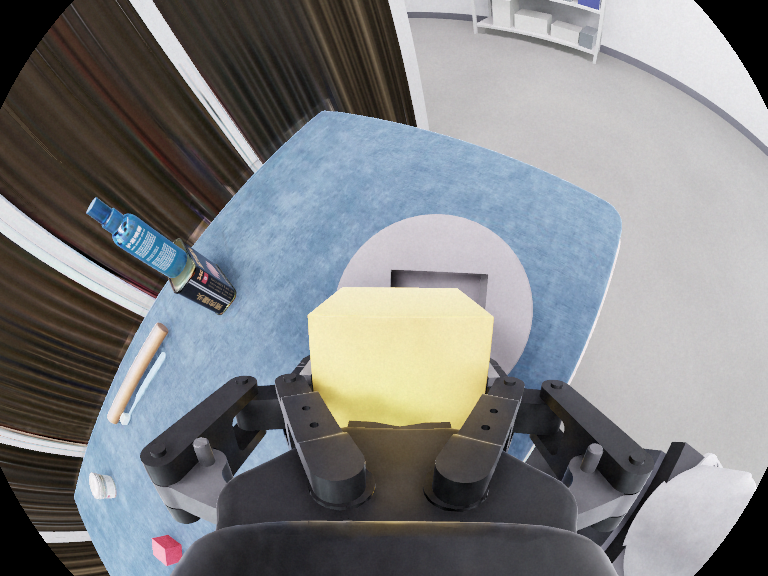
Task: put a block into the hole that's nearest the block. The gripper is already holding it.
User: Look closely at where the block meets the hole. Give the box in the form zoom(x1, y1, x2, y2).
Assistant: zoom(270, 180, 580, 490)
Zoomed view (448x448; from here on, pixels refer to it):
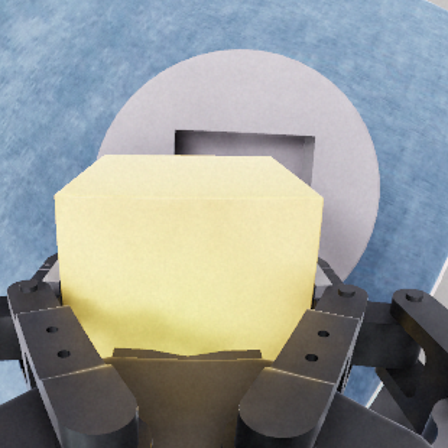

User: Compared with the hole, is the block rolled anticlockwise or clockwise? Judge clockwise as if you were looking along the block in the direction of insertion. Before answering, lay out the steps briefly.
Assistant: Across its leading end, its midline runs from (106, 233) to (266, 235)
Matched to the hole, that would run from (106, 231) to (266, 238)
So it's rolled about 2° anticlockwise
Final answer: anticlockwise

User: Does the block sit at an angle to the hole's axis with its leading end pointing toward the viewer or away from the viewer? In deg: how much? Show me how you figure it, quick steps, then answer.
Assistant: Leading end at (186, 235)
50 mm back along its center line: (186, 288)
If it were straight, that would be at (186, 287)
The difference has a component of 0.9 px away from the viewer
At about 2.82 px/mm, that's 0.9 / 2.82 = 0.3 mm
Its tail end leans asin(0.3 / 50) = 0° that way
Final answer: 0 deg

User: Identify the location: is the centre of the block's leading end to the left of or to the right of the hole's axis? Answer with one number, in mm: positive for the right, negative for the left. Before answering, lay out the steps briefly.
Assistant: Leading end at (186, 235), hole at (241, 203)
Gap along the axis ≈ 31.4 mm
Pushed straight in, it lands at (186, 215)
Its miss has a component of 56.3 px to the left
Scale that way ≈ 2.01 px/mm
Offset = 56.3 / 2.01 = 28.0 mm
Final answer: -28.0
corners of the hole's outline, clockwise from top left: (174, 129), (315, 136), (300, 268), (168, 265)
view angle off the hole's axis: 16 deg
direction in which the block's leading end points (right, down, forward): [0.05, -0.15, 0.99]
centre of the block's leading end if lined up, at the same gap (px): (250, 221)
